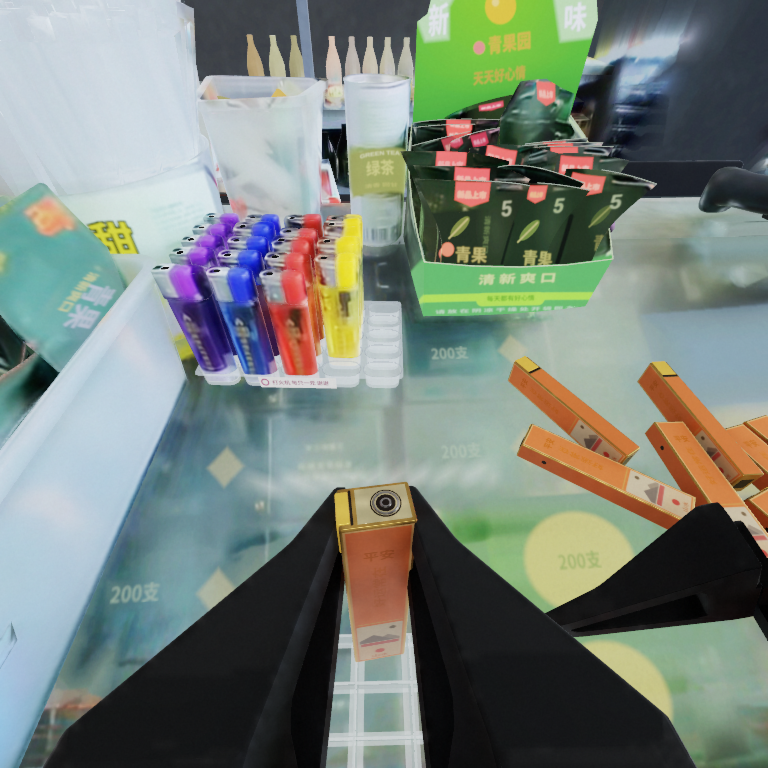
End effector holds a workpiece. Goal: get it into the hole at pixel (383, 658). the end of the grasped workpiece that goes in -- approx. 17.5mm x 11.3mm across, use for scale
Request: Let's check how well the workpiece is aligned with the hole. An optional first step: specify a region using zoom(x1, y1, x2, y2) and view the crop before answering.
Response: zoom(330, 540, 490, 700)
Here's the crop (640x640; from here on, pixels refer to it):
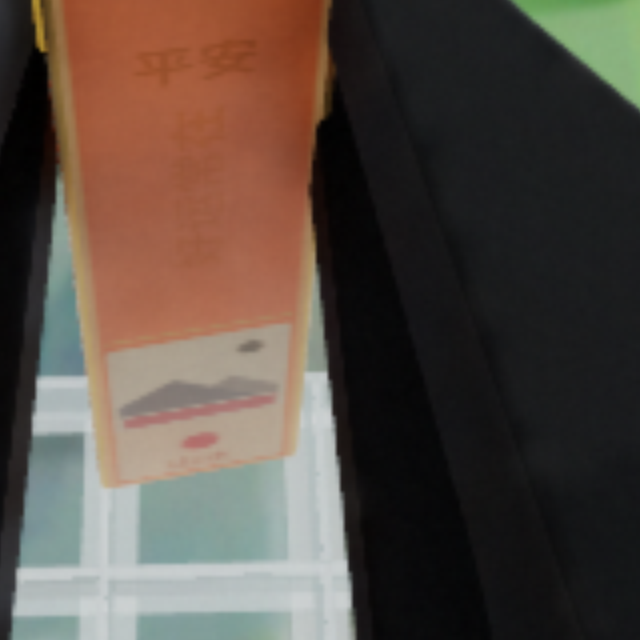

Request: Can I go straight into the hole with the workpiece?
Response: Not yet. Tilt the workpiece's top 9° toward the bottom of the picture, pivoting on its bottom. Roll it 7° clockwise, as seen from its top. Move the workpiece 2 mm right and 5 mm toward the bottom of the picture. Then push it straight in.
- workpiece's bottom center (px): (191, 402)
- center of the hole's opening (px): (213, 472)
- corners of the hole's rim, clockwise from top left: (112, 390), (309, 383), (321, 559), (110, 568)
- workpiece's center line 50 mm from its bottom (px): (186, 125)
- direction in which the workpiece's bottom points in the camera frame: [0.00, 0.79, 0.61]

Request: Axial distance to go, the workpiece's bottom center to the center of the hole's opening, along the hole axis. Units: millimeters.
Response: Can't tell exactly from nearly end-on: probably 0 to 12 mm. A look from the side would settle it.
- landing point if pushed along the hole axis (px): (191, 410)
